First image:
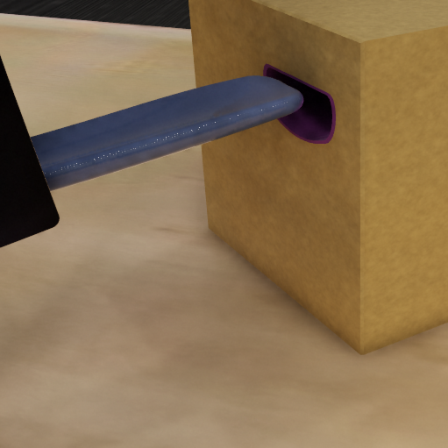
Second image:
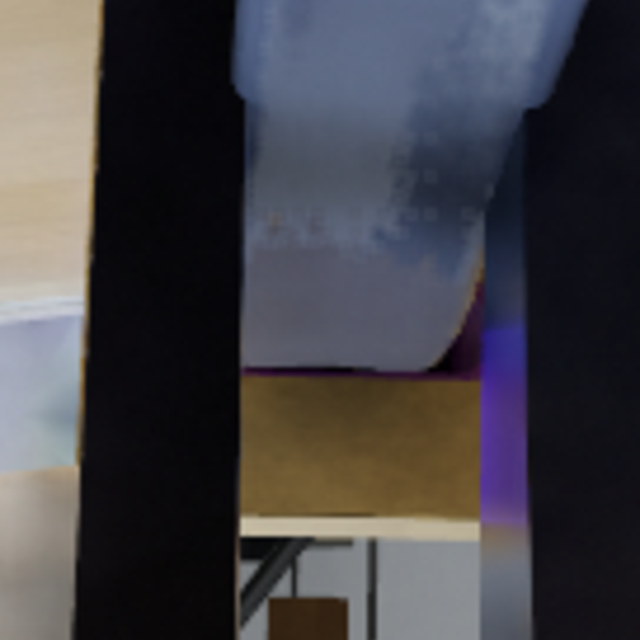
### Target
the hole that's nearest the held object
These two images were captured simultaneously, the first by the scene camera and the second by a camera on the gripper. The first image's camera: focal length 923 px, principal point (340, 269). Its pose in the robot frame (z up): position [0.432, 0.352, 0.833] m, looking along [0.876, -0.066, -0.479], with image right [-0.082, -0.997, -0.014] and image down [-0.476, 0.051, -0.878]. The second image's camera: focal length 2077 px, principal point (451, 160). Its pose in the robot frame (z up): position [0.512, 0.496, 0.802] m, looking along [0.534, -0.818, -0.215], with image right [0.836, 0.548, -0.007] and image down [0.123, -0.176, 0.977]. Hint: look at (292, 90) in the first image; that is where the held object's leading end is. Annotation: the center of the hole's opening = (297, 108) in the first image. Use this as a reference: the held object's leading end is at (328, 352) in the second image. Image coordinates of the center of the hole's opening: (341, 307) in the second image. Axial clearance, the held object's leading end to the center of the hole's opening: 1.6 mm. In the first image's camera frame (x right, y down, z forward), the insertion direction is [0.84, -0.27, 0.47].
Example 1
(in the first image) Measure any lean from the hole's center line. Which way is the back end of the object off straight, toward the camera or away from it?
Away from the camera, by 2.7°.
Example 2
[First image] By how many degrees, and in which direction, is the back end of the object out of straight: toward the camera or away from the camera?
2.7°, away from the camera
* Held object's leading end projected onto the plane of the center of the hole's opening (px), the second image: (328, 354)
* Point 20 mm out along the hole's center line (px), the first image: (201, 129)
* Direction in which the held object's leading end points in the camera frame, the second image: [-0.10, 0.31, 0.95]
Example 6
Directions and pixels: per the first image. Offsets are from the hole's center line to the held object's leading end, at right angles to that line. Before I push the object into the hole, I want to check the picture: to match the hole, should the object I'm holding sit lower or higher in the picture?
lower
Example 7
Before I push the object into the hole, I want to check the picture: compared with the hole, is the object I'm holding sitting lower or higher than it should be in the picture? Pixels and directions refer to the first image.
higher
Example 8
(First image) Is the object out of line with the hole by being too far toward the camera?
Yes
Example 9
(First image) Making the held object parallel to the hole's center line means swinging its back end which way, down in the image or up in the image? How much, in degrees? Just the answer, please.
Up, 4.8°
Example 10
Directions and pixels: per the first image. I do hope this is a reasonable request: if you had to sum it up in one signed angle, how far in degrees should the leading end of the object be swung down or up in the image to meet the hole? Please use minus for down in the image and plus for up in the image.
-4.8°
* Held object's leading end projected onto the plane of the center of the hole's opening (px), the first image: (299, 89)
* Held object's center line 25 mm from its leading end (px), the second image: (344, 275)
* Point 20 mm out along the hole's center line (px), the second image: (350, 268)
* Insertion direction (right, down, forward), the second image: [-0.08, 0.21, 0.97]
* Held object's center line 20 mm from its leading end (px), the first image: (194, 121)
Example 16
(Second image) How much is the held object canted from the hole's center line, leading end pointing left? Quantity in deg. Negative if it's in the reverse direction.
0.9
